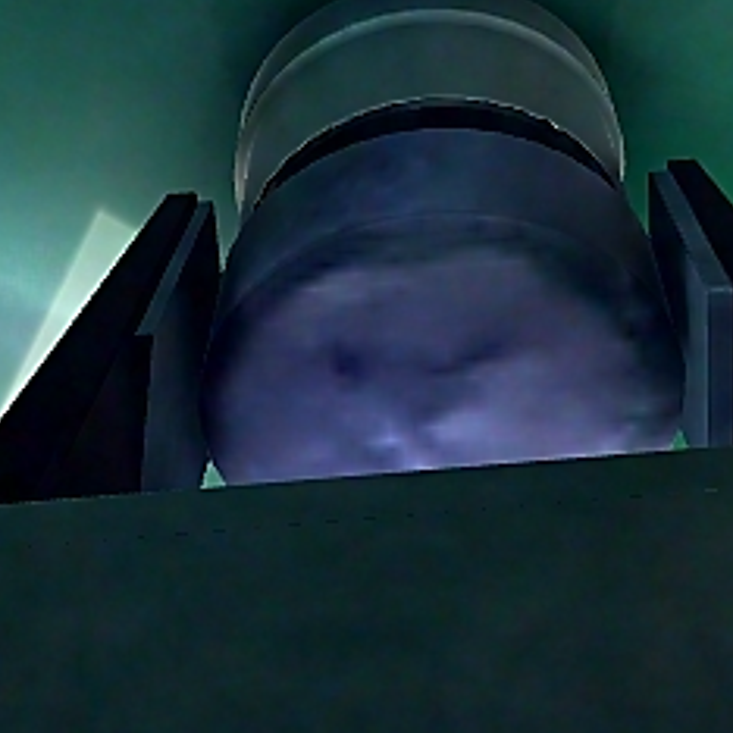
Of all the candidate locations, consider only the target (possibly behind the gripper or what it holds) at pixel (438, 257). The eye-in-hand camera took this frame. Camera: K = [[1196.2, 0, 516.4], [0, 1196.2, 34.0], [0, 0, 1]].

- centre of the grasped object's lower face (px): (442, 311)
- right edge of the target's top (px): (635, 239)
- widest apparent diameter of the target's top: 398 px
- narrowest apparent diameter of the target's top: 306 px
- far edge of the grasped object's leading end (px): (454, 463)
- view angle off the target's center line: 41°
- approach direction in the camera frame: [-0.11, -0.50, 0.86]
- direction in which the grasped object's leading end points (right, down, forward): [-0.08, -0.49, 0.87]
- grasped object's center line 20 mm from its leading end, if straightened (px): (451, 420)
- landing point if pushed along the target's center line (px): (439, 271)

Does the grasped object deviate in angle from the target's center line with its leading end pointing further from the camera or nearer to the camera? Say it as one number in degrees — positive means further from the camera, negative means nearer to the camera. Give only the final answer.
+1

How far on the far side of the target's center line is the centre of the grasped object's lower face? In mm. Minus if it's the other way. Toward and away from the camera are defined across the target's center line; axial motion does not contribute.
+2.6

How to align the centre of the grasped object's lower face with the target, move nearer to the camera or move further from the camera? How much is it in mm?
nearer, 2.6 mm

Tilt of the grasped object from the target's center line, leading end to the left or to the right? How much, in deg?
right, 2°
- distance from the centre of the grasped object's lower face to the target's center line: 2.6 mm
